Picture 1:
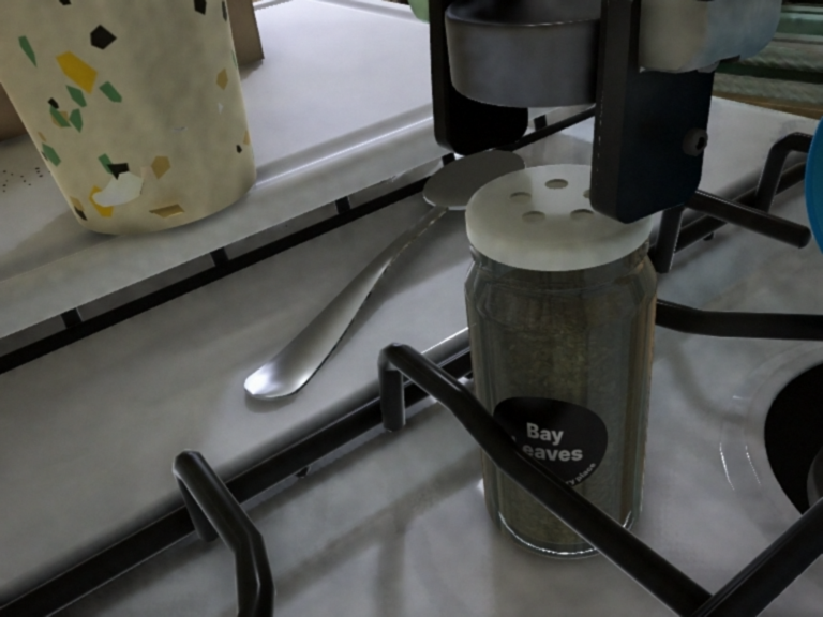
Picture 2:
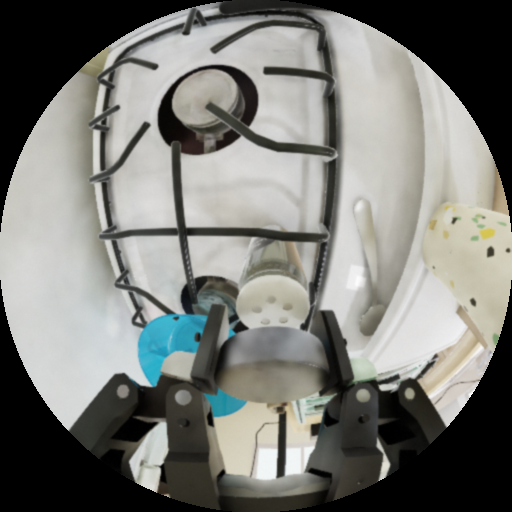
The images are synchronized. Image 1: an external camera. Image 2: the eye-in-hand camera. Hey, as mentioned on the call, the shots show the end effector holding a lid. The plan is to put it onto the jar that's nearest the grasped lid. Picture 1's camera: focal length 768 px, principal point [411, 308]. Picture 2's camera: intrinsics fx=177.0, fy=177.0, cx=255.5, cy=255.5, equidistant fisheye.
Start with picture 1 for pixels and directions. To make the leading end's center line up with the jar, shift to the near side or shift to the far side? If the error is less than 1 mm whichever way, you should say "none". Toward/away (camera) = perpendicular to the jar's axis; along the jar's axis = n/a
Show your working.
Picture 1: leading end at [563, 70], jar at [557, 200]
Picture 2: leading end at [271, 358], jar at [272, 312]
Let g be the gap along the axis, d the offset away from picture 1's camera, and s the offset to the right in picture 1
s ≈ 1.8 mm
In picture 1 it looks 25.0 mm out along the axis: 0.89 g + 0.45 d = 25.0
In picture 2 it looks -0.4 mm across the axis (right is positive): 0.66 d - 0.75 s = -0.4
Solving: g = 27.4 mm, d = 1.4 mm
=> near side
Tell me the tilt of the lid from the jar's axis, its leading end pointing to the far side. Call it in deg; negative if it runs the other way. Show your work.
If it were straight, the lid would be seen about 72° from end-on
It's seen about 73° from end-on
Its rear end leans 73 - 72 = 1° to the far side, so its leading end points to the near side
=> -1
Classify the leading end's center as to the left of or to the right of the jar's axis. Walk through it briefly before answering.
Leading end at [563, 70], jar at [557, 200]
Gap along the axis ≈ 27.2 mm
Pushed straight on, it lands at [565, 197]
Its miss has a component of 8.5 px right
Scale that way ≈ 4.79 px/mm
Offset = 8.5 / 4.79 = 1.8 mm
=> right
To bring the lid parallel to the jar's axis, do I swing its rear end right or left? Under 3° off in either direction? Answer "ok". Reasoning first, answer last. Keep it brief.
Leading end at [563, 70]
10 mm back along its center line: [562, 16]
If it were straight, that would be at [562, 16]
The difference has a component of 0.7 px left
At about 5.48 px/mm, that's 0.7 / 5.48 = 0.1 mm
Its rear end leans asin(0.1 / 10) = 1° that way, so its leading end points right
=> ok
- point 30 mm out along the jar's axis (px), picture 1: [554, 58]
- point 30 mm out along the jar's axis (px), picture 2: [272, 361]
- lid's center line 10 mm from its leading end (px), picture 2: [272, 379]
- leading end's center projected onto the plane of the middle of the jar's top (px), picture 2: [272, 315]
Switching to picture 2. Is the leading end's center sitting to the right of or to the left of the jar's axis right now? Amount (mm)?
left, 0.4 mm
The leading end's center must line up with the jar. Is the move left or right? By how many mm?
right, 0.4 mm
